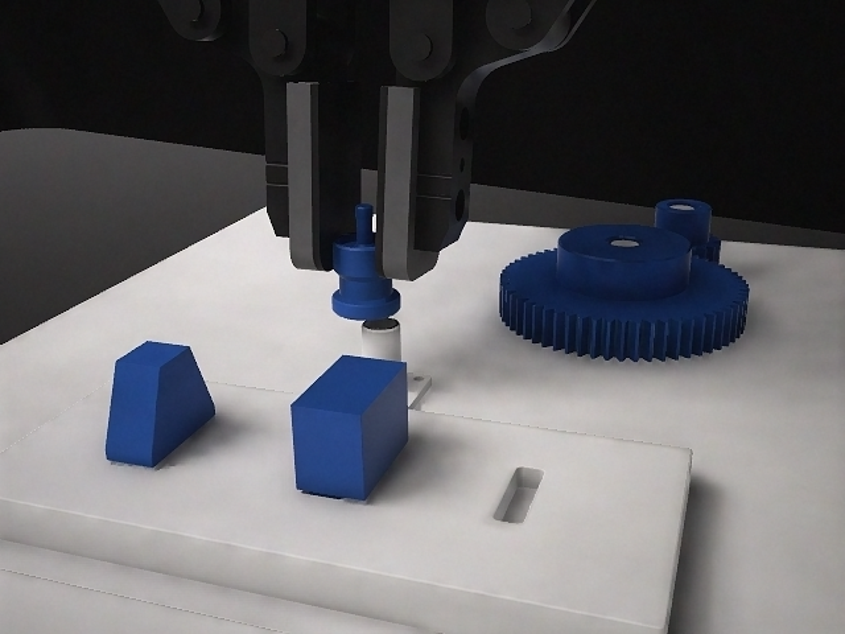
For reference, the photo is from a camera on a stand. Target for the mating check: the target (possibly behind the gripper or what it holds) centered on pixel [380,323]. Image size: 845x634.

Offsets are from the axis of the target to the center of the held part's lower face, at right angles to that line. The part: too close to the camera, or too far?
Too far
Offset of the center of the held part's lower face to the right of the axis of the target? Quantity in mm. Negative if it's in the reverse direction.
-2.9
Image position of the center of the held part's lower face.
(366, 309)
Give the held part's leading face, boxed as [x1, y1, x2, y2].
[332, 297, 400, 321]
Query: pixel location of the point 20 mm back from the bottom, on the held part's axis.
(364, 217)
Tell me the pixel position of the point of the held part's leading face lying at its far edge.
(366, 297)
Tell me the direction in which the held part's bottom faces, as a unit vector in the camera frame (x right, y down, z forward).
[0.00, 0.94, 0.35]
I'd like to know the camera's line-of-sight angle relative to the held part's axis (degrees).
70 degrees
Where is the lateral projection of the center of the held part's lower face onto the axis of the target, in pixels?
(380, 311)
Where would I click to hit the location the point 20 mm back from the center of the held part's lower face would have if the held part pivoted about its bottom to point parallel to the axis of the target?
(363, 217)
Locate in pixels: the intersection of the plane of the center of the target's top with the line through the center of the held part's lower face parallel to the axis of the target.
(367, 321)
